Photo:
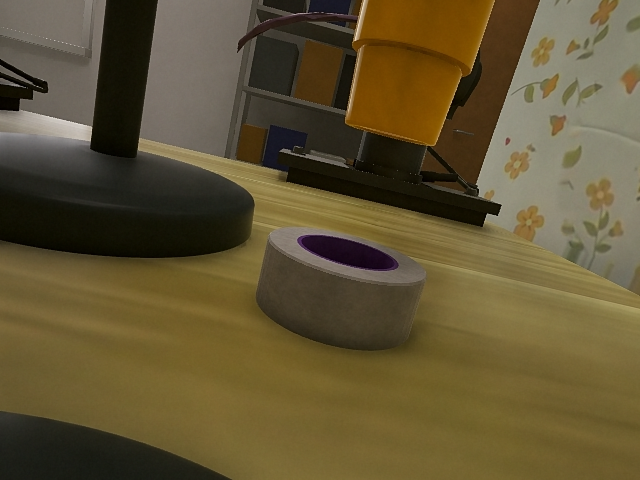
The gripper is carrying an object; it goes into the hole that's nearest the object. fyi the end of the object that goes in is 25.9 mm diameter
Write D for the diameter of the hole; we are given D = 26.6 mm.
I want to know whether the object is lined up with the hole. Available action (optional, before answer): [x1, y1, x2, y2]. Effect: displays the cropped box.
[160, 0, 520, 360]
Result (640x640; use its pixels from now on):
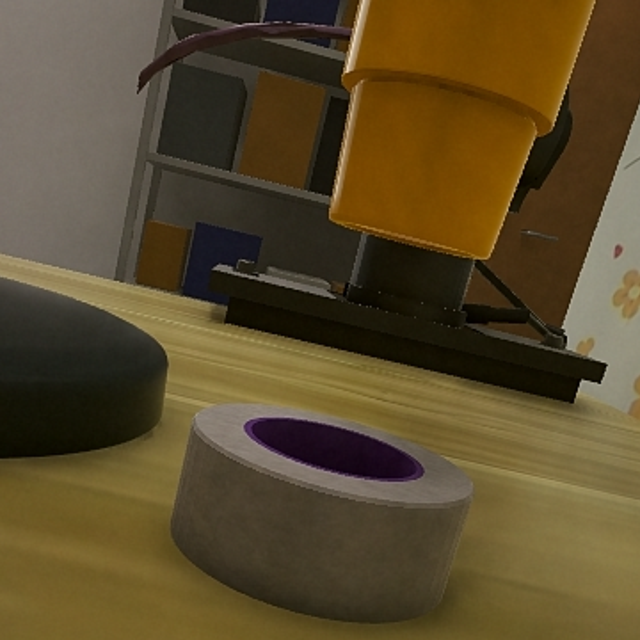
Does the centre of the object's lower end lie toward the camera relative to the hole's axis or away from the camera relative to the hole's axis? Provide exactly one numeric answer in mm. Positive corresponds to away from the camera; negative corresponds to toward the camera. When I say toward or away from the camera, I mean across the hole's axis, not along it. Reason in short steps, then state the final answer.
Bottom at [407, 240], hole at [334, 446]
Gap along the axis ≈ 32.9 mm
Pushed straight in, it lands at [351, 450]
Its miss has a component of 0.9 px away from the camera
Scale that way ≈ 1.55 px/mm
Offset = 0.9 / 1.55 = 0.6 mm
Answer: 0.6
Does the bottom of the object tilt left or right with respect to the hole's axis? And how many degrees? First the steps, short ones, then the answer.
Bottom at [407, 240]
20 mm back along its center line: [446, 98]
If it were straight, that would be at [445, 98]
The difference has a component of 1.8 px right
At about 7.13 px/mm, that's 1.8 / 7.13 = 0.3 mm
Its upper end leans asin(0.3 / 20) = 1° that way, so its bottom points left
Answer: left, 1 degree
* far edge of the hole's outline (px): [339, 428]
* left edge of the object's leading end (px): [327, 220]
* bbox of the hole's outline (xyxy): [251, 419, 416, 478]
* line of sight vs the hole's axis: 76 degrees
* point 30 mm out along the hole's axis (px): [383, 255]
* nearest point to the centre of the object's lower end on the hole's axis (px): [389, 236]
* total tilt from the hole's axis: 1 degree
